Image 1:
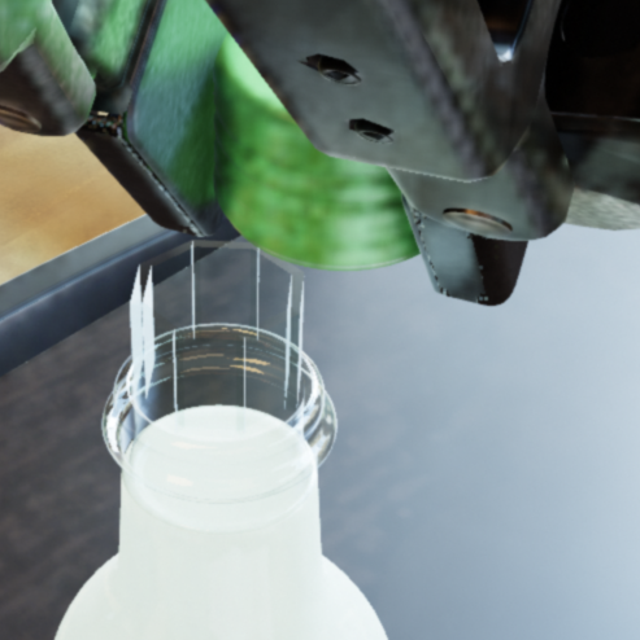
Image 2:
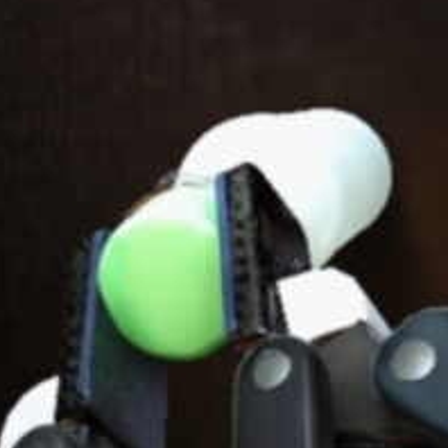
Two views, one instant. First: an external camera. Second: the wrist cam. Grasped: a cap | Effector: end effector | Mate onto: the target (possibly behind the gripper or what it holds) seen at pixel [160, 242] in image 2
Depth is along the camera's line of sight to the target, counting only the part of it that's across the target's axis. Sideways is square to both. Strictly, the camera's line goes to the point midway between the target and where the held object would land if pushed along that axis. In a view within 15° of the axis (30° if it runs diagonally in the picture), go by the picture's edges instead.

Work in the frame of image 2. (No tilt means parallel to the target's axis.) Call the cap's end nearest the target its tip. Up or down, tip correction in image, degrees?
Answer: Down 9°

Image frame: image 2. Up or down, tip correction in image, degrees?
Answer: Down 9°

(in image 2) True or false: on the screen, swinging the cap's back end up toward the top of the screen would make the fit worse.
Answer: False

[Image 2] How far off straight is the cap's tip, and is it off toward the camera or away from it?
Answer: 3°, away from the camera

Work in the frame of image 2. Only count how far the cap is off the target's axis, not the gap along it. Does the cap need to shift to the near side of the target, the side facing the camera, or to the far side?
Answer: far

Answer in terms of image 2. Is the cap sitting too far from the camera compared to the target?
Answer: No

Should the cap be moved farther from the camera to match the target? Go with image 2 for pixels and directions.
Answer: Yes
